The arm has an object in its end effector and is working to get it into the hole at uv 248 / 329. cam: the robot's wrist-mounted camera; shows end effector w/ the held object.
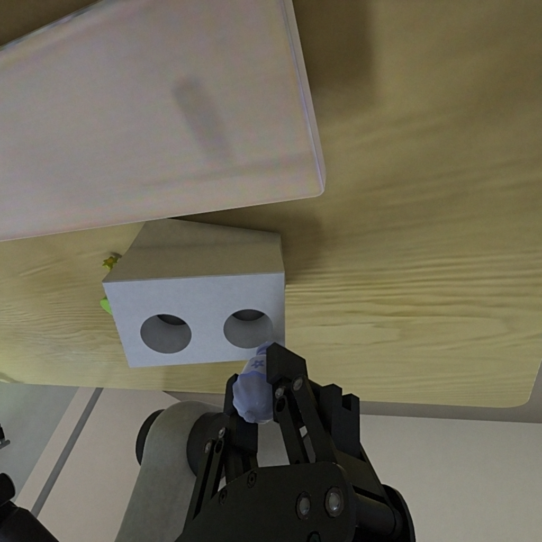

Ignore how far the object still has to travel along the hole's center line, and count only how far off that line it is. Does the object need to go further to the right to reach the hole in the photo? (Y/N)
N

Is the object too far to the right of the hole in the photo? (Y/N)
Y

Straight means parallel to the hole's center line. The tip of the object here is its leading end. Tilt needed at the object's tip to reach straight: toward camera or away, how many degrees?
Toward, 7°

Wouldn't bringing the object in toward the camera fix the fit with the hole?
Yes

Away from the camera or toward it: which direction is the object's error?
Away from the camera.

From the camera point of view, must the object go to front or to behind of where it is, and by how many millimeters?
To front, 10.2 mm

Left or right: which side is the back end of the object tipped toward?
Left

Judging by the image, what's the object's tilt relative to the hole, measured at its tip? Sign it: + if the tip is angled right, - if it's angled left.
19°

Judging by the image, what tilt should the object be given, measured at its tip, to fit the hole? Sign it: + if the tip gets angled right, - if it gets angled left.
-19°
